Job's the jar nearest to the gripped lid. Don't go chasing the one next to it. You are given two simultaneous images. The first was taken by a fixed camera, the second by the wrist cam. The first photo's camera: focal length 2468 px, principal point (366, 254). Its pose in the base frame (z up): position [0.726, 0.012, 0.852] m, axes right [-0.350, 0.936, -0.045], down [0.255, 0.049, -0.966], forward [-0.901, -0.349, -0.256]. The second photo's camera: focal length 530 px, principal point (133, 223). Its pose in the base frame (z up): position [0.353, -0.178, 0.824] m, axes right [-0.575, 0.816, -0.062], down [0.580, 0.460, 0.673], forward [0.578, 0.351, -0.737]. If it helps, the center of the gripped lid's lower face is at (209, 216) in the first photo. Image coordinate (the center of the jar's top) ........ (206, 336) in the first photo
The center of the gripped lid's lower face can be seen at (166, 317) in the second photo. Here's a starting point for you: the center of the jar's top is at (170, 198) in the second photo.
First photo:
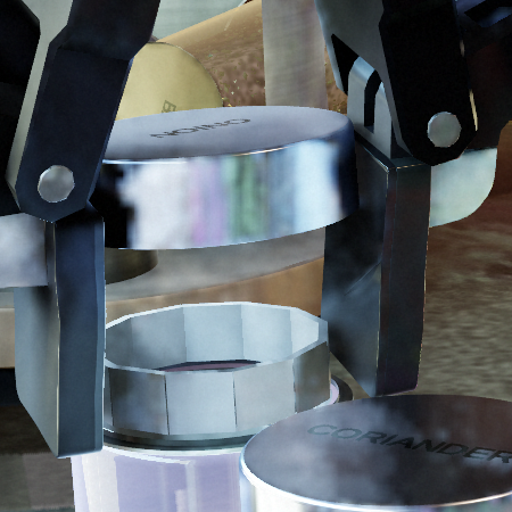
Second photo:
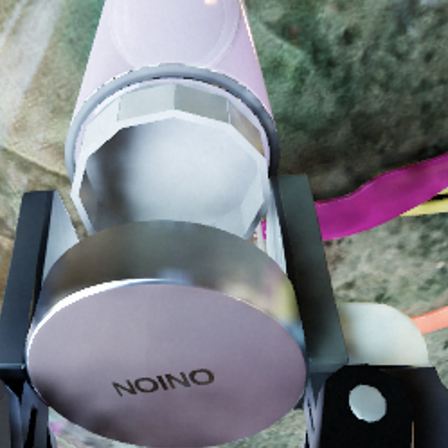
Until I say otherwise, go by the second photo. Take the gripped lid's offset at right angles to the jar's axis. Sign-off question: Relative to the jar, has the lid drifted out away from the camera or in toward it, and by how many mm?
Out away from the camera, 9 mm
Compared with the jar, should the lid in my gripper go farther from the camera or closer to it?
It should go closer to the camera.
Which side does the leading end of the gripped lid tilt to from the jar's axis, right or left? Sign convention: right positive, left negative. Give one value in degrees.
1
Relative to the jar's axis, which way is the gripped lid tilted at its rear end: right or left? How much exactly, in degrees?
1° left
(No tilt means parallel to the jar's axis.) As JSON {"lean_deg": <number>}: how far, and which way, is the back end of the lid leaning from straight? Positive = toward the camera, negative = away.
{"lean_deg": 3}
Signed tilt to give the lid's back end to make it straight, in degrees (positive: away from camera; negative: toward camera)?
+3°
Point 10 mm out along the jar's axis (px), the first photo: (202, 272)
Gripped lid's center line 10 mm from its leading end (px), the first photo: (203, 148)
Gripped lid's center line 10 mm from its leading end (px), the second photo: (164, 366)
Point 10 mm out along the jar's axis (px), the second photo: (169, 234)
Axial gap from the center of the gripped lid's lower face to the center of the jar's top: 21 mm
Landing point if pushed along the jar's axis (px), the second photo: (167, 234)
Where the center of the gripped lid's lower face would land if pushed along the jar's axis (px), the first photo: (218, 353)
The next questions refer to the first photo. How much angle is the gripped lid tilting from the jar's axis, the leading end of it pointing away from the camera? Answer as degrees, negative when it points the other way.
-3
